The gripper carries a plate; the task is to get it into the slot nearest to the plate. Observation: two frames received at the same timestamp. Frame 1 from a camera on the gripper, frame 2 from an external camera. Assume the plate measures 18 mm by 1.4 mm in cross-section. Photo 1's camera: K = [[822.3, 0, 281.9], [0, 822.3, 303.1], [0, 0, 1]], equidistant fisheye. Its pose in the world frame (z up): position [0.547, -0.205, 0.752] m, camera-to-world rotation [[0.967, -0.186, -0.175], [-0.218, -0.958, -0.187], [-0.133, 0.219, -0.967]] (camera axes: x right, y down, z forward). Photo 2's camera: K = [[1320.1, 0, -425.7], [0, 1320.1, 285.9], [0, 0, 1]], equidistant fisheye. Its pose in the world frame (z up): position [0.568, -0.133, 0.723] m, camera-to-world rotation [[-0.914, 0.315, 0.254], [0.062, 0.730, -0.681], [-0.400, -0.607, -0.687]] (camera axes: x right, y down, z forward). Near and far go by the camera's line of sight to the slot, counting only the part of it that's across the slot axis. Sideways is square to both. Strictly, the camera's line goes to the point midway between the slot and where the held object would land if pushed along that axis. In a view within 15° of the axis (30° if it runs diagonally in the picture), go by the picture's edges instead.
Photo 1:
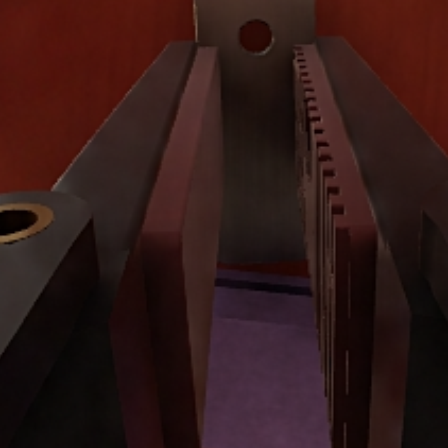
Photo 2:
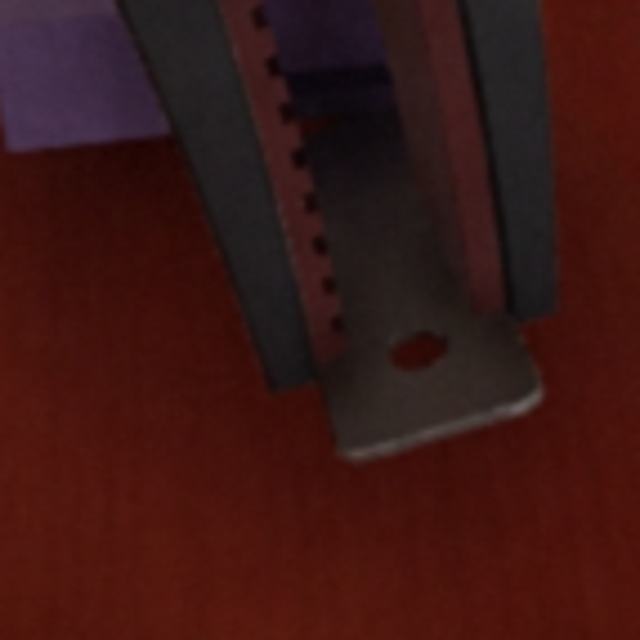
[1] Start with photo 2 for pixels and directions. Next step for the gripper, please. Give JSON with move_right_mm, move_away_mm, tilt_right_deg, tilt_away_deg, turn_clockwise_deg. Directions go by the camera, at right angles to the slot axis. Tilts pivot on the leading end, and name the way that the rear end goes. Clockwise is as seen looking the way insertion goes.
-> {"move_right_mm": -0.1, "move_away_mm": -5.1, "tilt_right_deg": -3, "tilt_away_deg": -4, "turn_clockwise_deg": 12}
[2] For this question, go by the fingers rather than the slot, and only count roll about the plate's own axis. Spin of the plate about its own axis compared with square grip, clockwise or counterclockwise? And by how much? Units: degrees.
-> Counterclockwise, 2°
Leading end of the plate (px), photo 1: (264, 261)
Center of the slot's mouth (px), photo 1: (267, 287)
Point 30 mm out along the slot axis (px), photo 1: (271, 113)
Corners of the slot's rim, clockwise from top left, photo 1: (211, 277), (326, 289), (324, 297), (208, 285)
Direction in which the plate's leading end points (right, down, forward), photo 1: [0.03, 0.87, 0.49]
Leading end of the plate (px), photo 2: (327, 130)
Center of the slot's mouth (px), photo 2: (310, 82)
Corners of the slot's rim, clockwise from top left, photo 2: (222, 80), (394, 62), (395, 85), (224, 102)
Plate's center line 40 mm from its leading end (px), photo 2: (422, 368)
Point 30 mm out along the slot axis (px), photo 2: (357, 225)
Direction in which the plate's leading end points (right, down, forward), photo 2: [0.26, -0.58, 0.77]
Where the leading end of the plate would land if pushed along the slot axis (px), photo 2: (325, 123)
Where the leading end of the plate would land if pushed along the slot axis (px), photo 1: (264, 271)
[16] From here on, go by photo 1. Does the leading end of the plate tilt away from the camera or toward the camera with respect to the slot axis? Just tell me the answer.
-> Toward
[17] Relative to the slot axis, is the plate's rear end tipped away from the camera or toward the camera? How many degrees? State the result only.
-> Away, 4°
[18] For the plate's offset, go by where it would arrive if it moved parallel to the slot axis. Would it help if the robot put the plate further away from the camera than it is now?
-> No
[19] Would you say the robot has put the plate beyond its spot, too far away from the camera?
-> Yes
